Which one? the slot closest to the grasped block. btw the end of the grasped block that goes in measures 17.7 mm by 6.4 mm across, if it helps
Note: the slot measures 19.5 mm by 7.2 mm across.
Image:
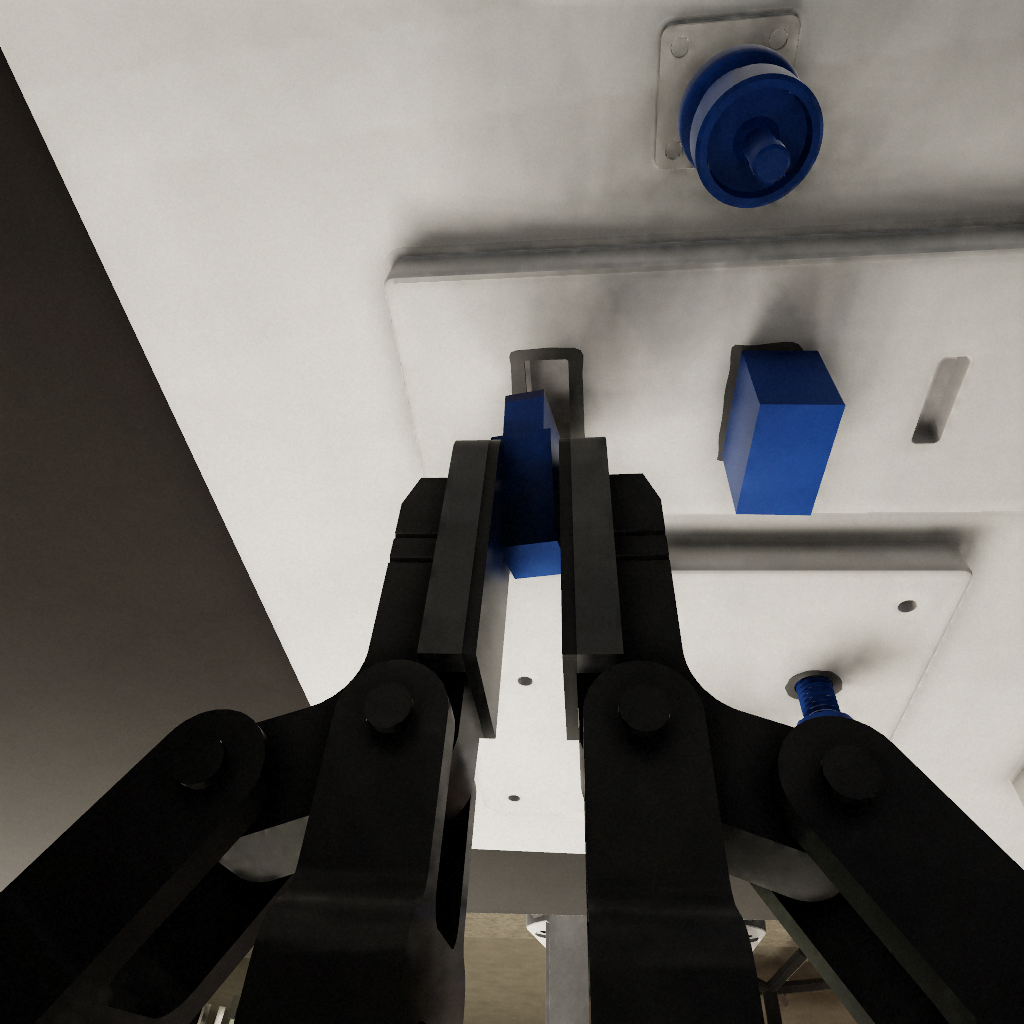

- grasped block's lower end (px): (537, 428)
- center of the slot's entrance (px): (548, 409)
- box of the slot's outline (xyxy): [524, 358, 570, 454]
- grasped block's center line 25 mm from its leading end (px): (535, 555)
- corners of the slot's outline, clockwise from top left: (524, 360), (567, 358), (570, 454), (531, 454)
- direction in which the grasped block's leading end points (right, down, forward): [0.04, -0.82, 0.57]
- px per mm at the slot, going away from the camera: 4.9
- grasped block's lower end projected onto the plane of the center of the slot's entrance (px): (539, 410)
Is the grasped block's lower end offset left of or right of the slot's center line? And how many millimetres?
left, 1.6 mm
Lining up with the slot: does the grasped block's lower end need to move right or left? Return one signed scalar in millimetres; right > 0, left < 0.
1.6
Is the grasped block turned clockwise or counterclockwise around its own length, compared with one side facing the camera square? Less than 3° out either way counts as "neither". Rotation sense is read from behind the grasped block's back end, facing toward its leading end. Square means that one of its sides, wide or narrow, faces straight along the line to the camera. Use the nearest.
counterclockwise
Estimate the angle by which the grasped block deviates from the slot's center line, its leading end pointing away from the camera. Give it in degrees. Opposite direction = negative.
-14
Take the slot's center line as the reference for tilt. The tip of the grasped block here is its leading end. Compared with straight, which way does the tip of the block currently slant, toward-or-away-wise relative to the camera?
Toward the camera
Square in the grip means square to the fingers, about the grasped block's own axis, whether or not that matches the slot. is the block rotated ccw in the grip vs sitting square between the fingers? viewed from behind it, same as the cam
yes
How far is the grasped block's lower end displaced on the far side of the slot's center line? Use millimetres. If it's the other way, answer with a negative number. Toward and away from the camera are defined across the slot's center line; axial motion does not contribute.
0.4
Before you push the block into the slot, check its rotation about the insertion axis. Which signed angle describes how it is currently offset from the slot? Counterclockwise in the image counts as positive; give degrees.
+10°
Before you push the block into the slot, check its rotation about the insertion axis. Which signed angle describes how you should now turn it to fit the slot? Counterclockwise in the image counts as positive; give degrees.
-10°
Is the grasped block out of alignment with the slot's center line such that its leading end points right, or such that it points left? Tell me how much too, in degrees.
left, 3°
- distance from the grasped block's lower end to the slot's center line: 1.6 mm
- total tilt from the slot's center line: 14°
